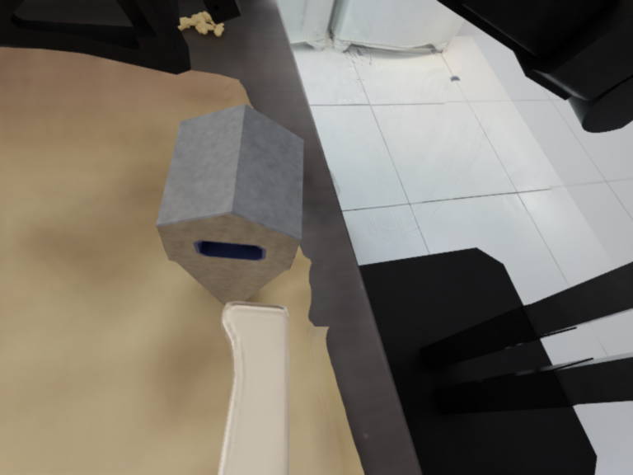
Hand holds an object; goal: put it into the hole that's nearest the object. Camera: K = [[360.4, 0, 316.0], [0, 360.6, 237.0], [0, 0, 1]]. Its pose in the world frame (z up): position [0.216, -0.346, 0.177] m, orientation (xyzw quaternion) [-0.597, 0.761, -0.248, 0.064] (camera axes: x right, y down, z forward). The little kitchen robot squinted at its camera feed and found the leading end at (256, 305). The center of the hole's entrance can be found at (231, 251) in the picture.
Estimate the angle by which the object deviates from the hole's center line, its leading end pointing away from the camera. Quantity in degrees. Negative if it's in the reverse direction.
1.2

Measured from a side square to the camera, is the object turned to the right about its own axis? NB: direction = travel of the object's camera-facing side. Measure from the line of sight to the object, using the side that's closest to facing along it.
Yes

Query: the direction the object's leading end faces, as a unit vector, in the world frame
[0.97, -0.26, -0.02]

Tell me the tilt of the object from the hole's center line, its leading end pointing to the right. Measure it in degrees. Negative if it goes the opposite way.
-1.5

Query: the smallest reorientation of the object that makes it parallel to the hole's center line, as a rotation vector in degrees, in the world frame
[0, -1, -1]

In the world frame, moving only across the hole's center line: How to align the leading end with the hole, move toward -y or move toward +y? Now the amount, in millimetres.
10 mm +y

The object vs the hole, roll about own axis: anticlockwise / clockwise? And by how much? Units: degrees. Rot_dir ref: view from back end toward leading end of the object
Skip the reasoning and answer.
8.9° clockwise

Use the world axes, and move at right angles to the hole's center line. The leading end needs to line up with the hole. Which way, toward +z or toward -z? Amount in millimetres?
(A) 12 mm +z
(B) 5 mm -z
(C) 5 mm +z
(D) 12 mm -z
D

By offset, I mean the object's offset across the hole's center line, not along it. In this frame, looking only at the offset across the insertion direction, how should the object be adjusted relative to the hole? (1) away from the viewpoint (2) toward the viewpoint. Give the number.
1

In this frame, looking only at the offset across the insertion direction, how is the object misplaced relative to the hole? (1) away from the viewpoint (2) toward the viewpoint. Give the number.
2

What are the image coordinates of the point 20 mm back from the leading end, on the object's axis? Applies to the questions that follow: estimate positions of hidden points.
(252, 371)

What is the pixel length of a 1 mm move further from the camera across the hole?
1.1

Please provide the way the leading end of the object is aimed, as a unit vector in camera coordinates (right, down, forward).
[-0.03, -0.88, 0.48]

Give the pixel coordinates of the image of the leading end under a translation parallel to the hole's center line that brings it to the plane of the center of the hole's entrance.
(261, 238)
